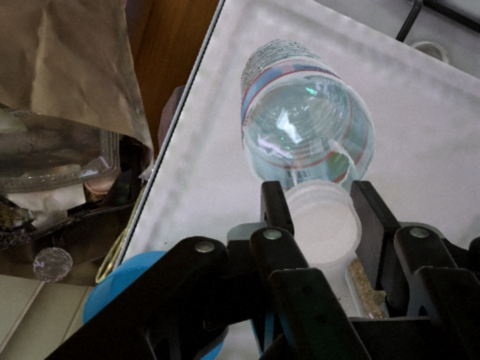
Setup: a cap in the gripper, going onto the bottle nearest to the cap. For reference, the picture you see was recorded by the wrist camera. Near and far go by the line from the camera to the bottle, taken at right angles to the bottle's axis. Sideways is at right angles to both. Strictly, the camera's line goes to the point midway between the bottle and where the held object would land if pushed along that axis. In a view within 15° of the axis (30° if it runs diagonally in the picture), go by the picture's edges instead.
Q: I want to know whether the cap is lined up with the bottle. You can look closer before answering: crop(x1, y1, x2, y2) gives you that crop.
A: crop(230, 120, 400, 290)
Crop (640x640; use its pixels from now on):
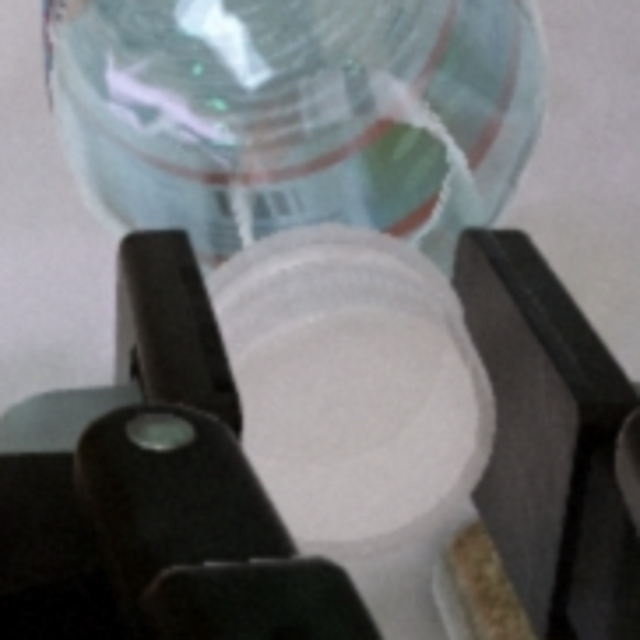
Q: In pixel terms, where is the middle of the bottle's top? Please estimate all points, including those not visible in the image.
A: (366, 231)
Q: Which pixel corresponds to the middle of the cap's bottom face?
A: (319, 358)
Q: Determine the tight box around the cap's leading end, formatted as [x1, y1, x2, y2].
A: [172, 223, 467, 485]
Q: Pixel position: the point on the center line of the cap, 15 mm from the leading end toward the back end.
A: (347, 442)
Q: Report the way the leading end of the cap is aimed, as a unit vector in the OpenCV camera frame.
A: [-0.02, -0.42, 0.91]
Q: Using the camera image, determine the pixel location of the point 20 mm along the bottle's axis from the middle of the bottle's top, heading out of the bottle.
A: (406, 315)
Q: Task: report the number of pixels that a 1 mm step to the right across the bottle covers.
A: 9.9
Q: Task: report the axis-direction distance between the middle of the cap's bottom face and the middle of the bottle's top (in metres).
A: 0.016 m
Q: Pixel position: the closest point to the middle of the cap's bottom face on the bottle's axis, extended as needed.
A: (398, 298)
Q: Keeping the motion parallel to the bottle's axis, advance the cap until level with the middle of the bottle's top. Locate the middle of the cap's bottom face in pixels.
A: (293, 287)
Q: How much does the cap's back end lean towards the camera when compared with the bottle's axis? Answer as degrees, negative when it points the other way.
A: -2
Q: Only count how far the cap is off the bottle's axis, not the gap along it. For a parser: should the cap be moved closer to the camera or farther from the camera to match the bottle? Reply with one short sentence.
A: It should be moved closer to the camera.
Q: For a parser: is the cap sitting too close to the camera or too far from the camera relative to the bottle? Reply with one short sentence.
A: It is too far from the camera.
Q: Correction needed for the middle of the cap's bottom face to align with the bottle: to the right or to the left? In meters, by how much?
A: right, 0.009 m
